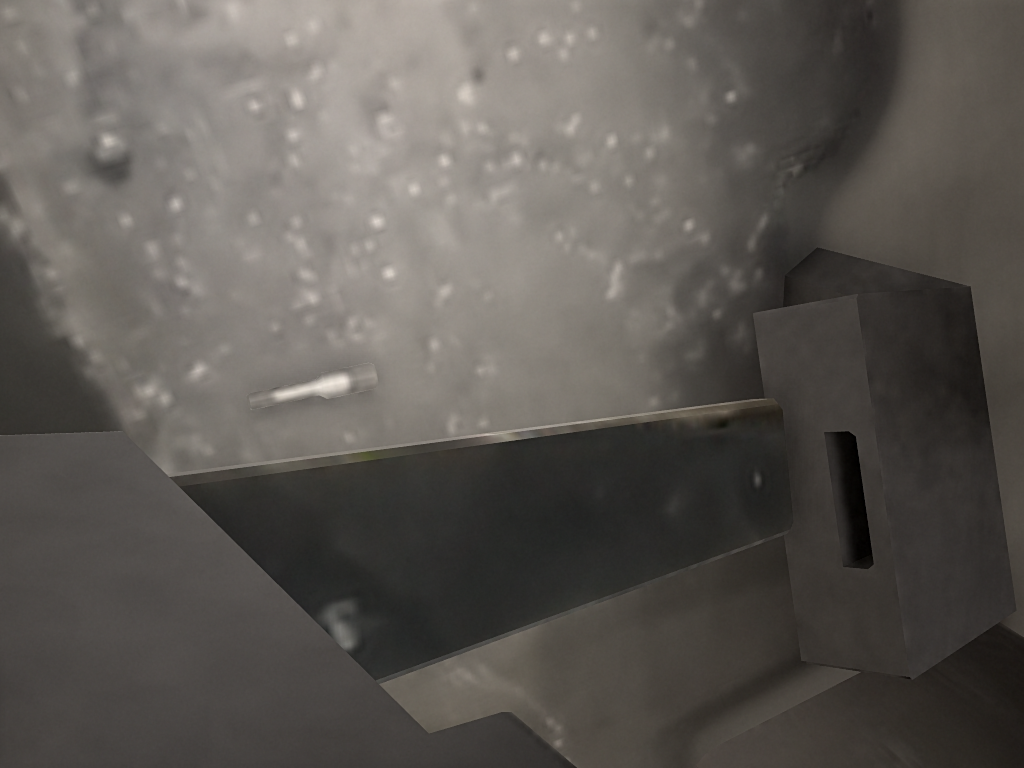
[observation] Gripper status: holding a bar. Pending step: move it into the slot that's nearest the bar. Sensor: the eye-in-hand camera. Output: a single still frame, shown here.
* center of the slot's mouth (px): [849, 499]
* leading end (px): [778, 462]
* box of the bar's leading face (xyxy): [759, 397, 798, 528]
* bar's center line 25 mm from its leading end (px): [687, 486]
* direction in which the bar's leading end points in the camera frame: [0.75, -0.09, 0.65]
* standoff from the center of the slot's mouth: 15.5 mm
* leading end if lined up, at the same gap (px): [802, 516]
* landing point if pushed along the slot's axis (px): [826, 449]
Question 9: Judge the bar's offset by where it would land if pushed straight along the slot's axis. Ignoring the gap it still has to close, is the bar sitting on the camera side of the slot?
No
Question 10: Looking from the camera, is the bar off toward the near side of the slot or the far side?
Far side
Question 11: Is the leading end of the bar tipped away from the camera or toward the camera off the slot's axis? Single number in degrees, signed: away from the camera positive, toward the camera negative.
0
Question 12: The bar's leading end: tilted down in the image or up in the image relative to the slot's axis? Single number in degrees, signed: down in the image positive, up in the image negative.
1
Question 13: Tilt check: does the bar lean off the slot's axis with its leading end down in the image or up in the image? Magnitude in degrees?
1° down
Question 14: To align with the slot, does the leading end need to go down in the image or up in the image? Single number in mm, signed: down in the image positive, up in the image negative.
9.7
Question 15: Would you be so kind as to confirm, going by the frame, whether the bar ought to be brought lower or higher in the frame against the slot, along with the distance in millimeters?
Lower, 9.7 mm
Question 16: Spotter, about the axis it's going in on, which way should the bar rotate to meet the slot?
Counterclockwise
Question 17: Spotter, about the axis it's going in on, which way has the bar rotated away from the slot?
Clockwise
